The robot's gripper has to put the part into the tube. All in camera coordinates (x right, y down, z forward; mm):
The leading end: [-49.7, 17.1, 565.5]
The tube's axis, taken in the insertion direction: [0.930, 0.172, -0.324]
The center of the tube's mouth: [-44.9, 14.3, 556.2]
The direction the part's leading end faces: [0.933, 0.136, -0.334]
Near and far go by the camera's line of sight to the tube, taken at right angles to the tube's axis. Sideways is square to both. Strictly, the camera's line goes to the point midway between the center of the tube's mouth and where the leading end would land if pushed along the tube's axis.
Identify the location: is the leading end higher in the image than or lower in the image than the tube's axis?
lower
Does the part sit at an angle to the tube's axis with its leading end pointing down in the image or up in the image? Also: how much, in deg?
up, 2°
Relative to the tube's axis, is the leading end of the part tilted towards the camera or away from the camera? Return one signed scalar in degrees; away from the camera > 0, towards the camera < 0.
-1
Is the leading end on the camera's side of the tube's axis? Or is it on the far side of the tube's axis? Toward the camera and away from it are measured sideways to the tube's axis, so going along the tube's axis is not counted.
far side
